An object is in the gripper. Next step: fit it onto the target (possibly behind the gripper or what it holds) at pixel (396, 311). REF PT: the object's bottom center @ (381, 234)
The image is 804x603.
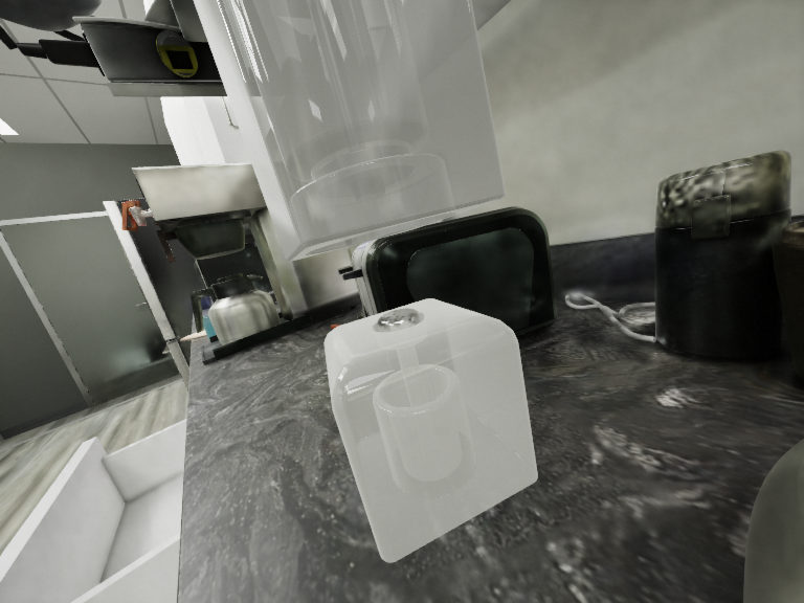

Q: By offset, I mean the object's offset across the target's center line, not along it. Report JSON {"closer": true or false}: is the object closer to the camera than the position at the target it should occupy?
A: {"closer": true}

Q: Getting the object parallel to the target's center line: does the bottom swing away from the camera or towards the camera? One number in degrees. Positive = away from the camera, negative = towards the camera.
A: 0.7

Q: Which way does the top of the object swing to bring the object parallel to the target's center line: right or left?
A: right

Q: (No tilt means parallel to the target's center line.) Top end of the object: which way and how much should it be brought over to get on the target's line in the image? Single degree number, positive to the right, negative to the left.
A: 2.0°

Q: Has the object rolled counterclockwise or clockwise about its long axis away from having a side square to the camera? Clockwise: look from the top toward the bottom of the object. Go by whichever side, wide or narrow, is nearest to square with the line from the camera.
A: counterclockwise

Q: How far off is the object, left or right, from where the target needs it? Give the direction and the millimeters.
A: 1 mm right

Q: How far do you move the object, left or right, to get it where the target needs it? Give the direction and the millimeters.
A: 1 mm left

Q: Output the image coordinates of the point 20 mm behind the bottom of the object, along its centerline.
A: (359, 156)

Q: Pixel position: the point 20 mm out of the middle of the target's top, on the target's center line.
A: (379, 244)

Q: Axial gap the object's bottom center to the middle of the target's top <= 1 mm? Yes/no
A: no

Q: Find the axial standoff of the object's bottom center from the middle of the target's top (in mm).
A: 22

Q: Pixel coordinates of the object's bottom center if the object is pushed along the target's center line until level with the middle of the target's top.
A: (400, 312)

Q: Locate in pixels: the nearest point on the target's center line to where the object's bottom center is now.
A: (377, 235)
